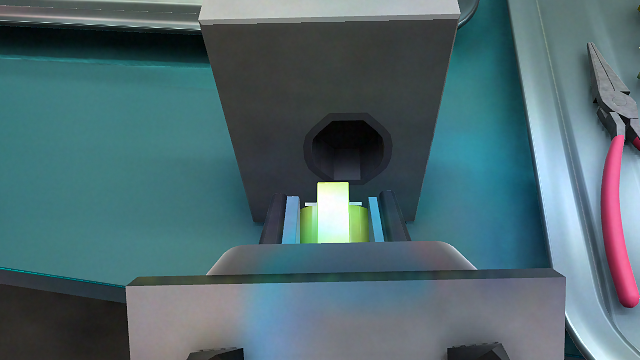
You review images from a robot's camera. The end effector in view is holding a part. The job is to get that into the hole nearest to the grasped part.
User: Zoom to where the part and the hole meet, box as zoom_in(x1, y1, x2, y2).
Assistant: zoom_in(180, 20, 430, 270)
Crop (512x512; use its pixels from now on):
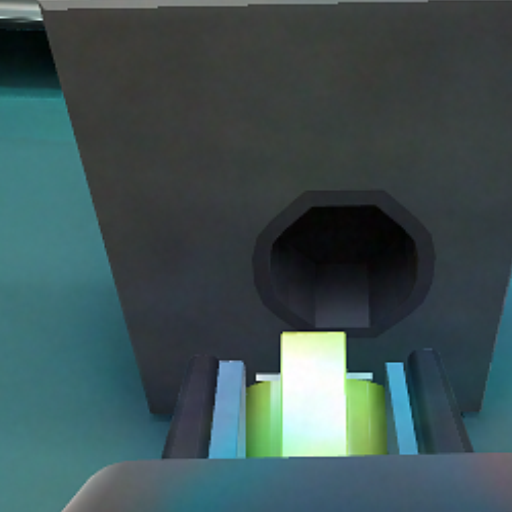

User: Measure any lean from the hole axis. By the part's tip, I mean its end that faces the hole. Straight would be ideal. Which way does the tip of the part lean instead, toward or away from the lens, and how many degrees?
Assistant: Toward the lens, 12°

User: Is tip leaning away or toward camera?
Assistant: toward

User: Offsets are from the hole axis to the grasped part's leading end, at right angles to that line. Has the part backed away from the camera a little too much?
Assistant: No

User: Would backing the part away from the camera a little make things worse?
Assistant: No

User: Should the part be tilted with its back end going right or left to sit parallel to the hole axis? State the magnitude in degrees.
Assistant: 0°
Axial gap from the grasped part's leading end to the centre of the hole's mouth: 22.2 mm
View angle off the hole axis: 51°
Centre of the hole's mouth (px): (343, 271)
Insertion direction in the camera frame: [0.01, -0.81, 0.59]
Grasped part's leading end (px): (314, 369)
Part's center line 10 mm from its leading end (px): (315, 440)

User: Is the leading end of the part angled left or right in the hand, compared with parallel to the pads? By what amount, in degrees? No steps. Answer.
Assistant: Right, 1°
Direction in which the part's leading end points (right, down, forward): [0.00, -0.91, 0.42]
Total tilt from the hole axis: 12°
